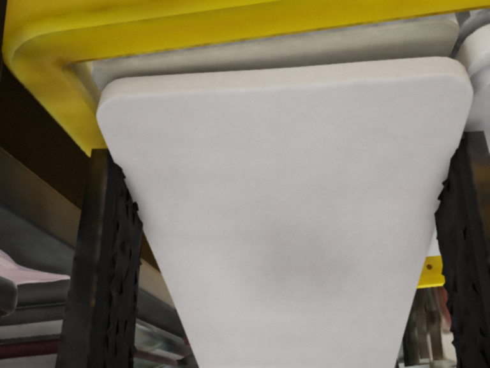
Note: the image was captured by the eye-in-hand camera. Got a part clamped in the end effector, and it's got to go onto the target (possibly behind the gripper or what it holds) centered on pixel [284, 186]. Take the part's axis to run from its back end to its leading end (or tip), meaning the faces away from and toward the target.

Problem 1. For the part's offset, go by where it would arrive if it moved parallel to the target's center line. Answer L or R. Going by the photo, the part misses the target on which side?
L
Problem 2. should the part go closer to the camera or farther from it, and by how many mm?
closer to the camera, 3.1 mm
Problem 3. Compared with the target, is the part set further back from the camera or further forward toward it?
Further back
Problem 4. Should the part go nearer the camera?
Yes
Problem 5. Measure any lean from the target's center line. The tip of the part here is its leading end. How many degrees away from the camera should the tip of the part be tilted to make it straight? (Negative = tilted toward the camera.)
-19°
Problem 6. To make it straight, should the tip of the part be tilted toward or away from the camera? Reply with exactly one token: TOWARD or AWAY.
TOWARD
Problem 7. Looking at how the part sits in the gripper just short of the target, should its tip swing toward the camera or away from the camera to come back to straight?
Its tip should swing 19° toward the camera.
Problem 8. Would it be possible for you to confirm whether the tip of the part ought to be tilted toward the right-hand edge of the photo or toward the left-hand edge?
It ought to be tilted toward the left-hand edge.
